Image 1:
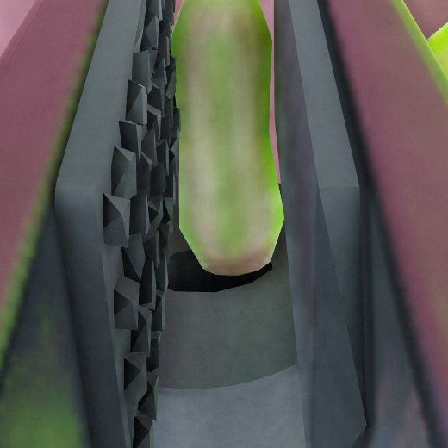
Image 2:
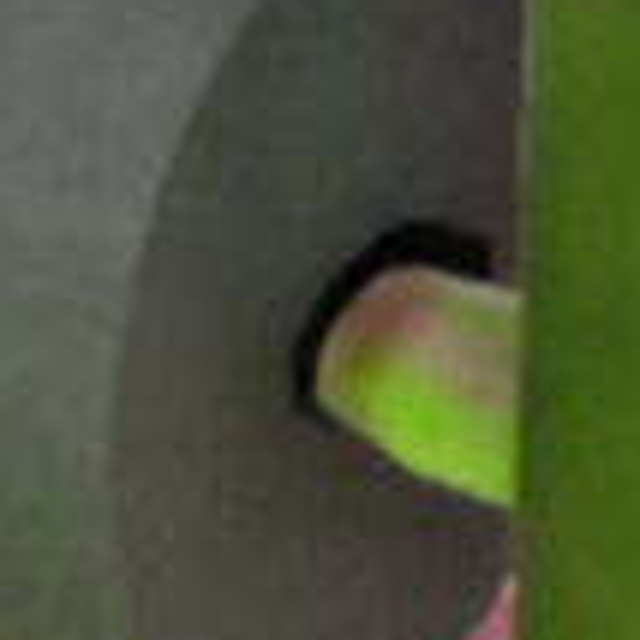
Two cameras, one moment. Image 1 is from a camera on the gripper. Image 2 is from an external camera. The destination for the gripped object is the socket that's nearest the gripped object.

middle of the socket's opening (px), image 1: (211, 267)
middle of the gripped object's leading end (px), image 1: (236, 260)
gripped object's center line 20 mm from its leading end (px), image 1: (218, 99)
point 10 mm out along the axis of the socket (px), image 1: (201, 197)
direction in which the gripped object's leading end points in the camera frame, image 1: [0.09, 0.91, 0.42]
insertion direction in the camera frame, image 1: [0.09, 0.85, 0.51]
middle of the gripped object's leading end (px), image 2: (376, 341)
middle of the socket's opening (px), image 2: (395, 321)
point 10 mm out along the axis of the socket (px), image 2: (613, 384)
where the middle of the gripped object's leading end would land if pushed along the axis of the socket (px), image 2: (353, 334)
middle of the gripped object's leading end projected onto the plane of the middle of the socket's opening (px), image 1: (237, 267)
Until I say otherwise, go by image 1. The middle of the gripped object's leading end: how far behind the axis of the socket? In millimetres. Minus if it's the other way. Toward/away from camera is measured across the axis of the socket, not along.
-1
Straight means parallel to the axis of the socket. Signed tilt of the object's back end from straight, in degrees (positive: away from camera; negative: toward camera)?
+6°
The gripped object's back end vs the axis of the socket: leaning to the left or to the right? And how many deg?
right, 1°
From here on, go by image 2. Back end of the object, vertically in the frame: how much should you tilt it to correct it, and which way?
6°, up
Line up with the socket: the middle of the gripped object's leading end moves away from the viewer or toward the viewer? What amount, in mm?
away, 3 mm
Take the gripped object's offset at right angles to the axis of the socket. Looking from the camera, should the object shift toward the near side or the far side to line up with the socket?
Far side
